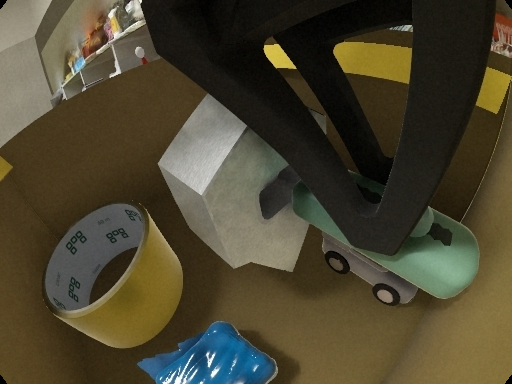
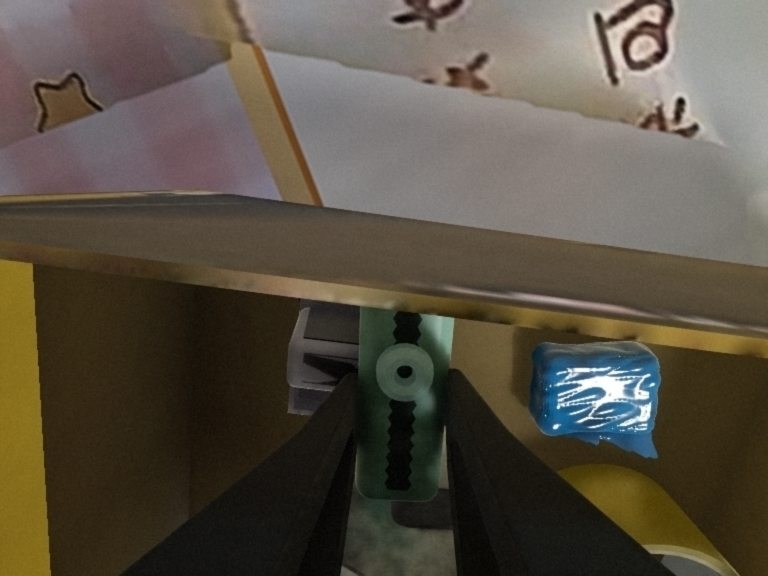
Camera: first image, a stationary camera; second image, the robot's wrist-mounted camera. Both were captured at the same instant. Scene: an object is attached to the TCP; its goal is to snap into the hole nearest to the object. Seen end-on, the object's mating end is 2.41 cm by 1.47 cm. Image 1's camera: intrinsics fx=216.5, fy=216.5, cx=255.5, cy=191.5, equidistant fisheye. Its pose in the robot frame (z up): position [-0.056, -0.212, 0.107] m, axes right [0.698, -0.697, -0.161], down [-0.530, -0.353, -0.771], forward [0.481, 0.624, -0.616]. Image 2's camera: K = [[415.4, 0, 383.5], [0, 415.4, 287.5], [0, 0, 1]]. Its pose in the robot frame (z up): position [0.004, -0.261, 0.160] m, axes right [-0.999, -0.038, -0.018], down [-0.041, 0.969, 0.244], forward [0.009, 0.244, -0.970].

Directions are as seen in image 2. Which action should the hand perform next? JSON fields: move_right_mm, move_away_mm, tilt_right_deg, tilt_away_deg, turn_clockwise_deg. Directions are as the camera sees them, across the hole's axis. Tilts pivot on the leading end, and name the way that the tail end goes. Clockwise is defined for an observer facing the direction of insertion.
{"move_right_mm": 11.5, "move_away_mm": -4.1, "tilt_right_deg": 0, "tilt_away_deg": -4, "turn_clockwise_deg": 0}

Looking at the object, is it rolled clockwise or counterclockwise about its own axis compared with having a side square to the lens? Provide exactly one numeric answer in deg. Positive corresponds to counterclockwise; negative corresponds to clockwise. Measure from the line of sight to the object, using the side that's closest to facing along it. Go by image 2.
2.9

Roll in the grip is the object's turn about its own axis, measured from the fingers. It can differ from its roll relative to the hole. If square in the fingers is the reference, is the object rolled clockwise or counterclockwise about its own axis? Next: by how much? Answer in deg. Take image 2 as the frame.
counterclockwise, 2.2°
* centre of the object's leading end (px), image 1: (305, 183)
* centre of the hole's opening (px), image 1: (285, 187)
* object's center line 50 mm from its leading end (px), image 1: (426, 245)
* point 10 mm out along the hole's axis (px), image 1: (309, 198)
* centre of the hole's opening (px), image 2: (435, 507)
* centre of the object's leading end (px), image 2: (396, 490)
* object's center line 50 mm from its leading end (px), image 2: (406, 326)
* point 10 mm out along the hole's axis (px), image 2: (437, 476)
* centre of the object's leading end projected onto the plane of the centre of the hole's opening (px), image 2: (396, 492)
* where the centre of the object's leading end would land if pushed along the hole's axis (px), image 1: (304, 183)
